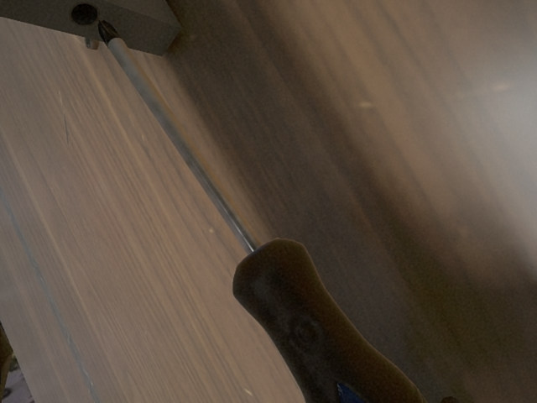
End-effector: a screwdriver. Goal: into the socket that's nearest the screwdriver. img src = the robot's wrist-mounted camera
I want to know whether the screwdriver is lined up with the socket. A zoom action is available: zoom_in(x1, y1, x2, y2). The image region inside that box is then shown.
zoom_in(50, 0, 150, 100)
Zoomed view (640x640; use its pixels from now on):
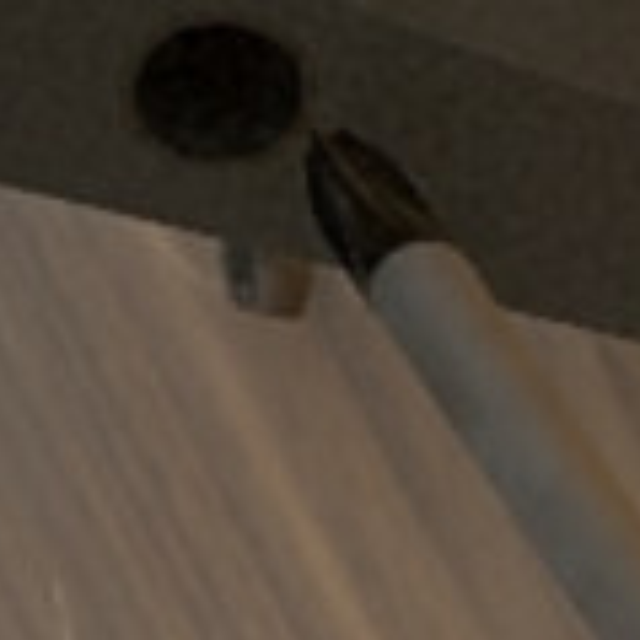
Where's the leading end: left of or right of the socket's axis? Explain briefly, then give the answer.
Leading end at (324, 144), socket at (220, 94)
Gap along the axis ≈ 5.8 mm
Pushed straight in, it lands at (281, 68)
Its miss has a component of 66.7 px right
Scale that way ≈ 17.73 px/mm
Offset = 66.7 / 17.73 = 3.8 mm
Answer: Right
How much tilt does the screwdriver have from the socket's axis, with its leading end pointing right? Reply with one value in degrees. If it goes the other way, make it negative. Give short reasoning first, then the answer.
Leading end at (324, 144)
20 mm back along its center line: (500, 404)
If it were straight, that would be at (478, 416)
The difference has a component of 25.5 px right
At about 18.08 px/mm, that's 25.5 / 18.08 = 1.4 mm
Its back end leans asin(1.4 / 20) = 4° that way, so its leading end points left
Answer: -4
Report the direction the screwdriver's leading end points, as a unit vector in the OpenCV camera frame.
[-0.57, -0.81, 0.14]
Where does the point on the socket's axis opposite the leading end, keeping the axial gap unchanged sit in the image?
(262, 170)
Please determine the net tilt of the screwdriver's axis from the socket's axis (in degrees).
4
